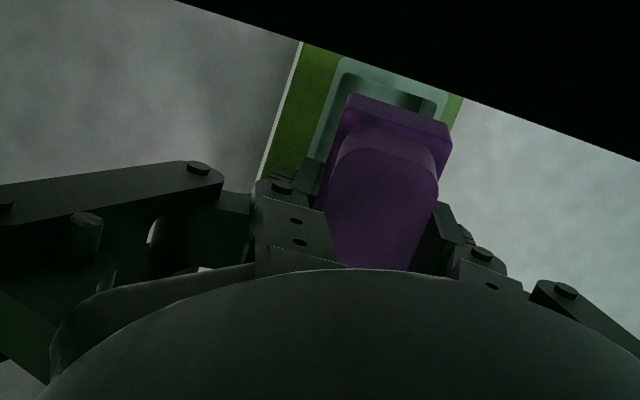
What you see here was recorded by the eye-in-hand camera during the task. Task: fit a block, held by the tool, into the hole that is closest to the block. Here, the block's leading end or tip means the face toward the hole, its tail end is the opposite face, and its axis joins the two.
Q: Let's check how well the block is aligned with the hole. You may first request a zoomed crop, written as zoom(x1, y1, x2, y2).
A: zoom(210, 10, 600, 400)
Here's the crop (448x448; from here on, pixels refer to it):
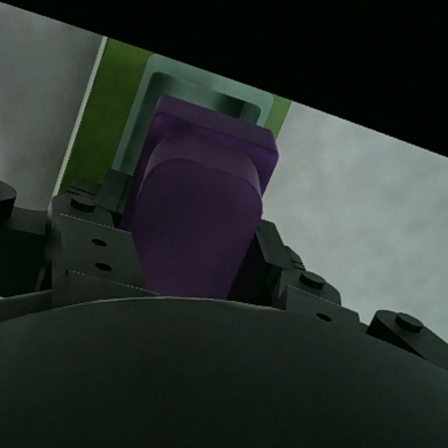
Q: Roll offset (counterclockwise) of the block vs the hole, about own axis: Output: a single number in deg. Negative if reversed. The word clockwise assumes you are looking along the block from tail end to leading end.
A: 1
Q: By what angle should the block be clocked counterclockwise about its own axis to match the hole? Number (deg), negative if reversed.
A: -1
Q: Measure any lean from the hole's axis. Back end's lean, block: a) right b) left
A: b
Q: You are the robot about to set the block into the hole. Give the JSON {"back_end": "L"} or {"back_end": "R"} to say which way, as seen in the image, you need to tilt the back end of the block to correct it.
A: {"back_end": "R"}
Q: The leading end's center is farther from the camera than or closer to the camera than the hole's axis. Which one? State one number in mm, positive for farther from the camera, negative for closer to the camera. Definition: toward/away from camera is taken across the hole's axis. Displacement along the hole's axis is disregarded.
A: -0.6
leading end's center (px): (178, 218)
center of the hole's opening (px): (170, 191)
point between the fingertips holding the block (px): (177, 238)
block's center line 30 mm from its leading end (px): (172, 268)
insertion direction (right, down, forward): [-0.04, -0.32, 0.95]
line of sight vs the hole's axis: 18°
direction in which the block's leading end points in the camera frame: [0.11, -0.39, 0.91]
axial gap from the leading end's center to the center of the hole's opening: 26.9 mm
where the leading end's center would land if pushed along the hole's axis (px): (168, 190)
